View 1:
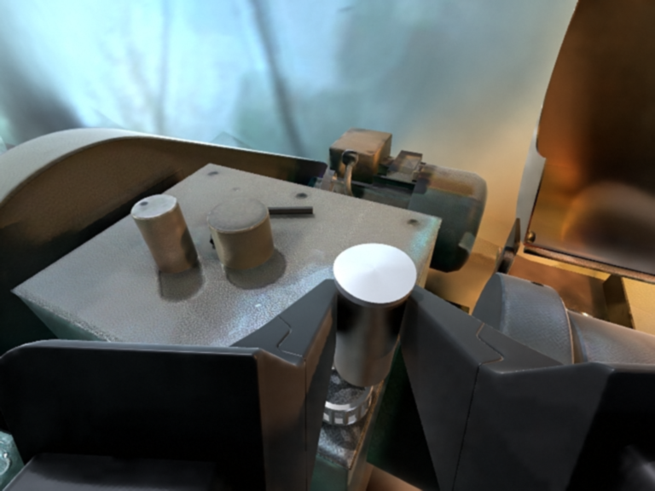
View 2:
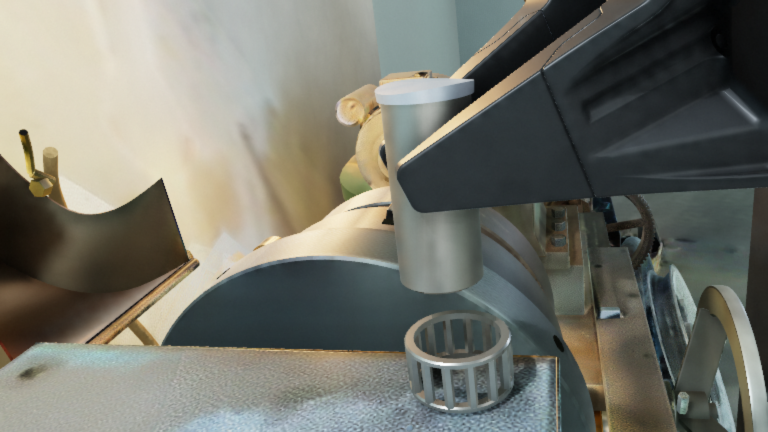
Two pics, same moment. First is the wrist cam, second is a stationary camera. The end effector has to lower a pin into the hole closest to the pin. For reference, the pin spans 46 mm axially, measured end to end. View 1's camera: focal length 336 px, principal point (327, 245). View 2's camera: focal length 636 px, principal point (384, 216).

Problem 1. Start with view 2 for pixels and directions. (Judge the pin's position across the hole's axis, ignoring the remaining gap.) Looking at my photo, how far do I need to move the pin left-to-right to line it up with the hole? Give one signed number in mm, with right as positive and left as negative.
+2.2 mm
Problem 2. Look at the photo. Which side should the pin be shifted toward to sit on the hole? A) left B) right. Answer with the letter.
B
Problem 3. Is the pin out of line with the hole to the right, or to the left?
left
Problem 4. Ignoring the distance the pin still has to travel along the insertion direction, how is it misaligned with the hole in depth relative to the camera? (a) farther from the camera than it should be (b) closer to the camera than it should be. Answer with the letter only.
a
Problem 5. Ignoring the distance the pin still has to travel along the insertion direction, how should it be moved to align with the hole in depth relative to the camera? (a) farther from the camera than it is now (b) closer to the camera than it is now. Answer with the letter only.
b
